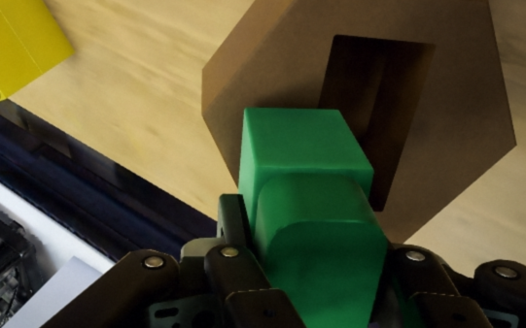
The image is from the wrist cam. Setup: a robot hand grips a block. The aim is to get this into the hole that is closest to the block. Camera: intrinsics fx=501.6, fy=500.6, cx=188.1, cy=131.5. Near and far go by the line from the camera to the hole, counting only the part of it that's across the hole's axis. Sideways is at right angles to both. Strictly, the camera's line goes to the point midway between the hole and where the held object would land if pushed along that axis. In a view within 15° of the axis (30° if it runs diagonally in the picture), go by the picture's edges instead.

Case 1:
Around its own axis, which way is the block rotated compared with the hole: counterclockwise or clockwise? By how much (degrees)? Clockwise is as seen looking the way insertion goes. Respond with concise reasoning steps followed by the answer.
Across its leading end, its midline runs from (238, 187) to (326, 189)
Matched to the hole, that would run from (238, 184) to (325, 192)
So it's rolled about 4° counterclockwise
So: 4° counterclockwise

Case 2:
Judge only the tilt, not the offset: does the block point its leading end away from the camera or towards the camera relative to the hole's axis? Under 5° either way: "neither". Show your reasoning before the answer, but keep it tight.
Leading end at (282, 188)
50 mm back along its center line: (309, 292)
If it were straight, that would be at (308, 290)
The difference has a component of 1.7 px away from the camera
At about 2.87 px/mm, that's 1.7 / 2.87 = 0.6 mm
Its tail end leans asin(0.6 / 50) = 1° that way, so its leading end points towards the camera
So: neither

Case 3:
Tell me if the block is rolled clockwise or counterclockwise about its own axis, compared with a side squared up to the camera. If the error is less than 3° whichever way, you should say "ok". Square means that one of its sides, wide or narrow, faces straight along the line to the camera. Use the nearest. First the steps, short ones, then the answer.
Across its leading end, its midline runs from (238, 187) to (326, 189)
Square to the camera, that would run from (239, 198) to (325, 178)
So it's rolled about 18° clockwise
So: Clockwise

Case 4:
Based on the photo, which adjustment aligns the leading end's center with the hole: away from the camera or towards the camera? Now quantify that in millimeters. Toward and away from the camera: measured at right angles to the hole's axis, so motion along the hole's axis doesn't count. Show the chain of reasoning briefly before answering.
Leading end at (282, 188), hole at (360, 130)
Gap along the axis ≈ 2.8 mm
Pushed straight in, it lands at (281, 184)
Its miss has a component of 21.9 px away from the camera
Scale that way ≈ 2.45 px/mm
Offset = 21.9 / 2.45 = 8.9 mm
So: 8.9 mm towards

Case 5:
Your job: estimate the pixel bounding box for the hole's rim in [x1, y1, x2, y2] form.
[295, 34, 437, 212]

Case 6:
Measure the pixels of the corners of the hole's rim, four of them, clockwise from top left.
(334, 34), (437, 44), (382, 212), (295, 204)

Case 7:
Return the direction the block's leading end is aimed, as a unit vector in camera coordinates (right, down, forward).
[0.02, -0.45, 0.89]
